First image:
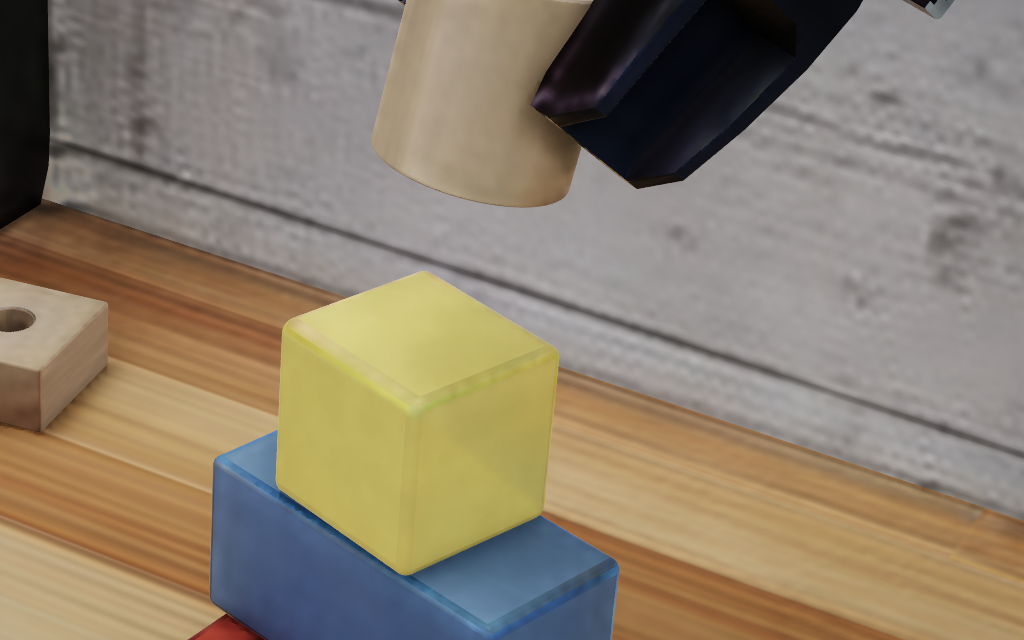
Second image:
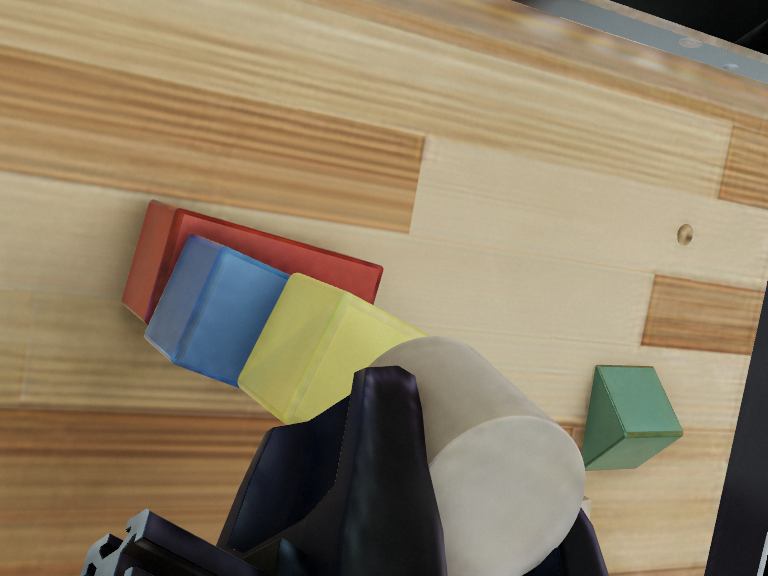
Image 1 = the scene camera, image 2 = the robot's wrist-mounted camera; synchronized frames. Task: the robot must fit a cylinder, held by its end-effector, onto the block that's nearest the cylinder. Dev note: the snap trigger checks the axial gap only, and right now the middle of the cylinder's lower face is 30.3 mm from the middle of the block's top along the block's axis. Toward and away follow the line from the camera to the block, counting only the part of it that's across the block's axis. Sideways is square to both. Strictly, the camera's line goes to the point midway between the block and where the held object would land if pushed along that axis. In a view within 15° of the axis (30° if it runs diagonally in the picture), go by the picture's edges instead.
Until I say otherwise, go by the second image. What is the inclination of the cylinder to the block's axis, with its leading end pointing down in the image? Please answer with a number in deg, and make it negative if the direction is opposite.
-12
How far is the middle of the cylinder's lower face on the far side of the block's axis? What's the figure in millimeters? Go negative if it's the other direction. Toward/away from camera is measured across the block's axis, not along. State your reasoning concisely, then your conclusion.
The second image: leading end at [421, 411], block at [373, 384]
The first image: leading end at [470, 165], block at [421, 332]
Let g be the gap along the axis, d the offset away from the second image's camera, and s the offset downward in the second image
s ≈ 0.0 mm
In the second image it looks 9.3 mm out along the axis: 0.53 g + 0.85 d = 9.3
In the first image it looks 23.4 mm out along the axis: 0.87 g + 0.38 d + 0.32 s = 23.4
Solving: g = 30.4 mm, d = -8.0 mm
Final answer: -8.0
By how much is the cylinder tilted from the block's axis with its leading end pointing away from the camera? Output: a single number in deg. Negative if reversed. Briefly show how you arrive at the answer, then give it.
Leading end at [421, 411]
20 mm back along its center line: [470, 470]
If it were straight, that would be at [487, 449]
The difference has a component of 3.0 px toward the camera
At about 5.14 px/mm, that's 3.0 / 5.14 = 0.6 mm
Its rear end leans asin(0.6 / 20) = 2° that way, so its leading end points away from the camera
Final answer: 2
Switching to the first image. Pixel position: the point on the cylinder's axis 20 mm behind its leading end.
[506, 30]
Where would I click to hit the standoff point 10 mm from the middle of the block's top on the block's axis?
[425, 271]
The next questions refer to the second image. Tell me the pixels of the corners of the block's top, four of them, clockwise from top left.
[347, 292], [457, 350], [398, 471], [282, 422]
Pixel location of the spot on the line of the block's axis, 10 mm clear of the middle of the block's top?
[397, 398]
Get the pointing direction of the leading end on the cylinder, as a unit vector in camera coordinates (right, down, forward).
[-0.34, -0.32, 0.88]
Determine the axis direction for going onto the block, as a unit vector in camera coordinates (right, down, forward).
[-0.47, -0.17, 0.87]
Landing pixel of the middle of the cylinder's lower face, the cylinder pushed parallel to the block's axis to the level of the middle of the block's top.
[344, 368]
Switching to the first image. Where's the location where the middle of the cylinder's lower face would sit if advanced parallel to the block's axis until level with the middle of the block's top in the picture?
[455, 355]
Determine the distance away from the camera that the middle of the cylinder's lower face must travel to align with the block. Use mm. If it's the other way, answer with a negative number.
6.0
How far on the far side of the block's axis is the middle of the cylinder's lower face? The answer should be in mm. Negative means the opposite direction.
-6.0
